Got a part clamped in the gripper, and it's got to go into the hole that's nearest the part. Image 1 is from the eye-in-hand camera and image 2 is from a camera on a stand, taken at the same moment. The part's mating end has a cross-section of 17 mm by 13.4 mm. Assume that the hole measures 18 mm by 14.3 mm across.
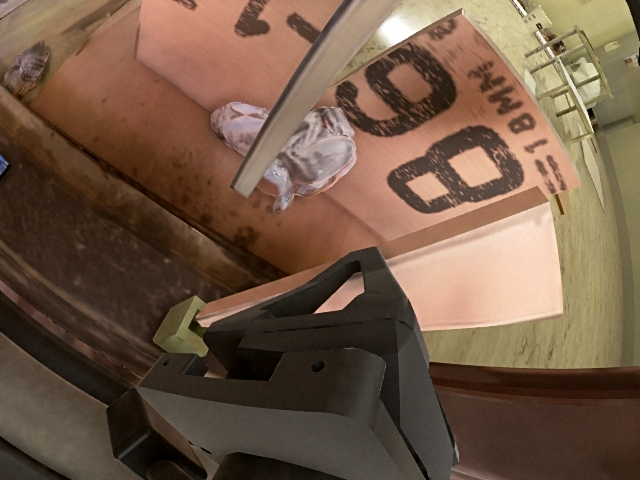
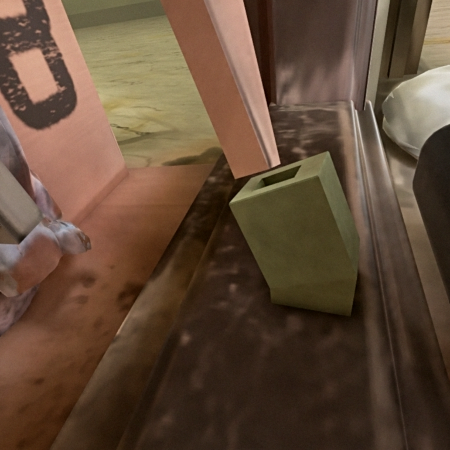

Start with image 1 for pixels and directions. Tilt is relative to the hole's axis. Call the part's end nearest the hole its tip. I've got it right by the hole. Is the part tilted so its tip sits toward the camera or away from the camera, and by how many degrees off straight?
Tip toward the camera, 4°
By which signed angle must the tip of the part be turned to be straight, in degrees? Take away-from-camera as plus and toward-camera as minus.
+4°
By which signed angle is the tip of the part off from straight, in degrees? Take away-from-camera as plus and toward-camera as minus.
-4°
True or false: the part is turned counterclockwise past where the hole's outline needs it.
False
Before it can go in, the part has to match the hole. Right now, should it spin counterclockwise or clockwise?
counterclockwise
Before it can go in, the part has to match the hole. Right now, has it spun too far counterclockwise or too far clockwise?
clockwise
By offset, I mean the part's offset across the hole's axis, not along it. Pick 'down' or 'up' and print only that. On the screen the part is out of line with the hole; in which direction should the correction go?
down
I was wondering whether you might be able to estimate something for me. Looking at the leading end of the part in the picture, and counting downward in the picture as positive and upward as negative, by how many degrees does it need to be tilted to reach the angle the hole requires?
+10°
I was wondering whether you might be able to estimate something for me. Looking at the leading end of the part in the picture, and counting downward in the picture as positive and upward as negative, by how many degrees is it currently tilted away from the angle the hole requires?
-10°
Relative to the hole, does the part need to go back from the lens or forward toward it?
Forward toward the lens, 3 mm.
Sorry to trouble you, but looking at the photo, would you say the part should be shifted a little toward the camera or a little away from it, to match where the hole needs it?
toward
